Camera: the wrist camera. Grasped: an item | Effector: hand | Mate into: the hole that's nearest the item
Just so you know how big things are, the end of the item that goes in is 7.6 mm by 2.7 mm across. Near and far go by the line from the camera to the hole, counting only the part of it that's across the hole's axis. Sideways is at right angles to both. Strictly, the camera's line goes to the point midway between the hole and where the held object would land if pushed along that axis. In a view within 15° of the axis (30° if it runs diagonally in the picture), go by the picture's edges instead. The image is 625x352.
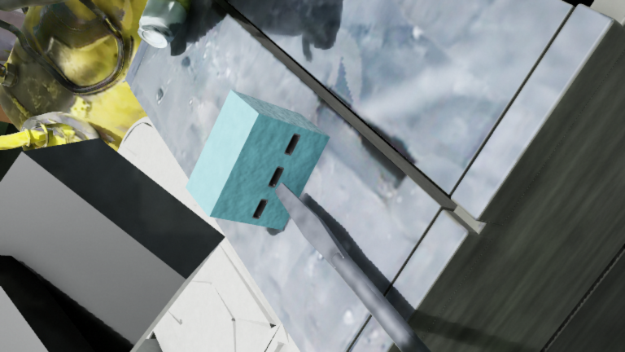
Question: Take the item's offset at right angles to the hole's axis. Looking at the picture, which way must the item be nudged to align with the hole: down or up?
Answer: Up

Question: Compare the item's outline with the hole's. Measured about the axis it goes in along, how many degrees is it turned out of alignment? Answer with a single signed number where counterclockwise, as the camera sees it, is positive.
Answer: -12.5 degrees

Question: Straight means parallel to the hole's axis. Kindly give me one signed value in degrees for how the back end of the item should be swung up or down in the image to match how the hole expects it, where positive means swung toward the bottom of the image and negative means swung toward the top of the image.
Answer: -3.6°

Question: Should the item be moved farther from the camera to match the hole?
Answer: No

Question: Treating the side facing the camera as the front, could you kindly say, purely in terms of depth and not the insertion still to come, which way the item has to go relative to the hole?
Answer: Toward the front

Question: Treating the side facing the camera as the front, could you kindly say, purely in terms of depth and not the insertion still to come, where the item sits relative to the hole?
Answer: Behind it
